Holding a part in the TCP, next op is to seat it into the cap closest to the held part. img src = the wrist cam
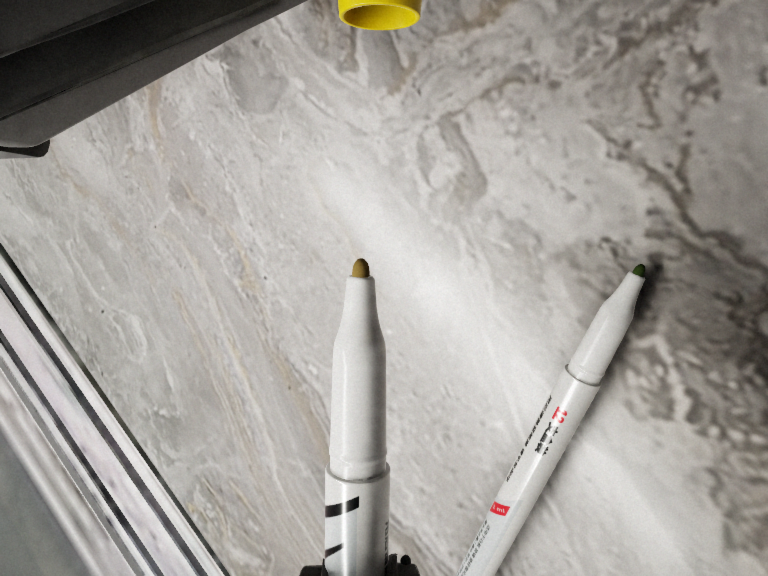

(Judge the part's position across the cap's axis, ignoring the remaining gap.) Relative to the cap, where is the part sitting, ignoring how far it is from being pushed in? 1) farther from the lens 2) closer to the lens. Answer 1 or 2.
1

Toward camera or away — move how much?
2 mm toward the camera.

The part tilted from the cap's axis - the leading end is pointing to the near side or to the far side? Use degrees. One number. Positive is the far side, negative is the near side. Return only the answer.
-1.1

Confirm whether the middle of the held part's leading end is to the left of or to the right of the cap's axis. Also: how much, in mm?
2 mm left

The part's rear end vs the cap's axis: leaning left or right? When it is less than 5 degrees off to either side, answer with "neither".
neither

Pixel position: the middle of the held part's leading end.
(361,257)

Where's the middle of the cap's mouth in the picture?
(379,17)

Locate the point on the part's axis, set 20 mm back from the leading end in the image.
(359,390)

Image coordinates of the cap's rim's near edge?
(380,5)

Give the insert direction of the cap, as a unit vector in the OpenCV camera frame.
[0.01, -0.99, -0.13]

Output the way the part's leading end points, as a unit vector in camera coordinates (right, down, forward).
[0.02, -0.99, -0.15]

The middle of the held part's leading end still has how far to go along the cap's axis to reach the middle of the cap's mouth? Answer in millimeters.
32 mm

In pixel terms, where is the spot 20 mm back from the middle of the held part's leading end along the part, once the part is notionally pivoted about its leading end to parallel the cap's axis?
(360,390)

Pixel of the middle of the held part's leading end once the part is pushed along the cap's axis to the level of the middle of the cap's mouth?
(362,23)
